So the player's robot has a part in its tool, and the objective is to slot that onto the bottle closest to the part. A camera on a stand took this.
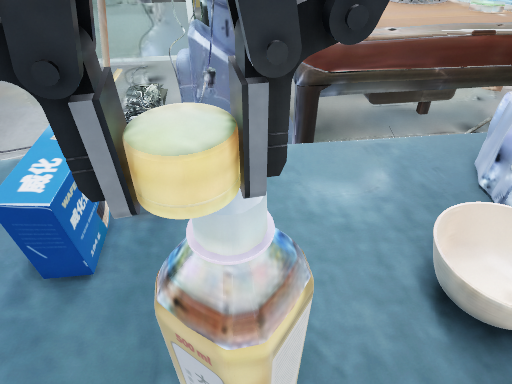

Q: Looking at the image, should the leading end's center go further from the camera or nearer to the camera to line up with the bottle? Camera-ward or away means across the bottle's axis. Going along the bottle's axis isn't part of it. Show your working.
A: Leading end at (189, 185), bottle at (227, 188)
Gap along the axis ≈ 8.8 mm
Pushed straight on, it lands at (193, 205)
Its miss has a component of 12.7 px nearer to the camera
Scale that way ≈ 1.91 px/mm
Offset = 12.7 / 1.91 = 6.6 mm
Answer: further
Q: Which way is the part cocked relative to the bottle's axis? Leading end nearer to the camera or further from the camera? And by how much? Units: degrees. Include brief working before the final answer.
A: If it were straight, the part would be seen about 52° from end-on
It's seen about 54° from end-on
Its tail end leans 54 - 52 = 2° further from the camera, so its leading end points nearer to the camera
Answer: nearer, 2 degrees
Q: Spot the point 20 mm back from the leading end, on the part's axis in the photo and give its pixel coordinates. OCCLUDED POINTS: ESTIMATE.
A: (180, 127)
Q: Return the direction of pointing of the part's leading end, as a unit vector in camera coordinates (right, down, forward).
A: [0.01, 0.78, 0.62]
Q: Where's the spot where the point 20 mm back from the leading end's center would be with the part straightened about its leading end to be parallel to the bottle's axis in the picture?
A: (179, 128)
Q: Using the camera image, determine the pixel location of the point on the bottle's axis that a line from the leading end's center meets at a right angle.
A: (225, 167)
